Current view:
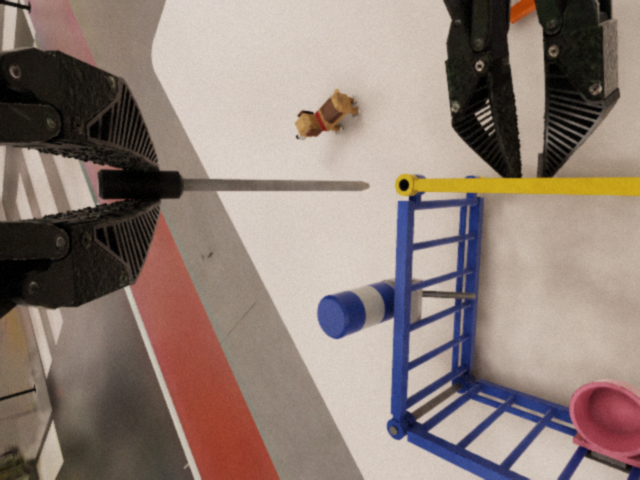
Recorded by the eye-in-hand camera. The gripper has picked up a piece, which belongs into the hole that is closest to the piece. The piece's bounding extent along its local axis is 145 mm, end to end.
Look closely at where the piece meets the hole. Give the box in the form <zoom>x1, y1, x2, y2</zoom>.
<zoom>280, 110, 420, 250</zoom>
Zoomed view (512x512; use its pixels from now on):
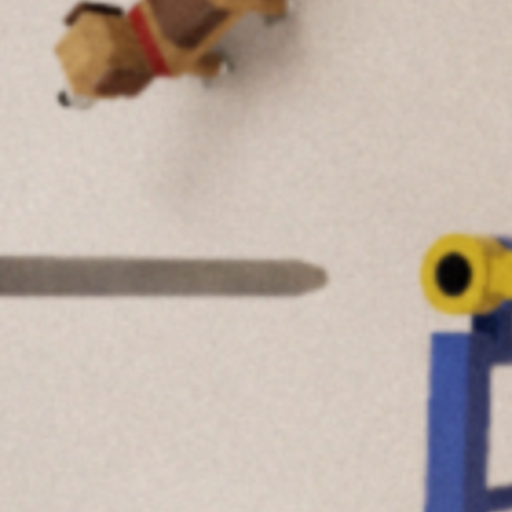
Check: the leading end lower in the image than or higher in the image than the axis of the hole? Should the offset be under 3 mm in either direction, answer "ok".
ok
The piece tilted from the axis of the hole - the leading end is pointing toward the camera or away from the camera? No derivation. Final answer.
Toward
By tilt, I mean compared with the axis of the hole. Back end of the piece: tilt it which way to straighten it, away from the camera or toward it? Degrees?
Toward the camera, 14°
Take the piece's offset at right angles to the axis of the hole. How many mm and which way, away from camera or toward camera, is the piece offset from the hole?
9 mm away from the camera.
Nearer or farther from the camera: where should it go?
nearer
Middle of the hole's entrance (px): [452, 274]
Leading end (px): [321, 278]
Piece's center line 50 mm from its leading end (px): [51, 276]
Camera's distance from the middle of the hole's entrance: 27.6 cm
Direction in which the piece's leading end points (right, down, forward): [0.86, -0.06, 0.51]
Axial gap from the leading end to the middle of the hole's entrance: 25 mm
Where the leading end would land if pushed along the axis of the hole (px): [410, 277]
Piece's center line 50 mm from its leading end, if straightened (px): [100, 280]
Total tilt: 14°
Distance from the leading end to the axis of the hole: 9 mm
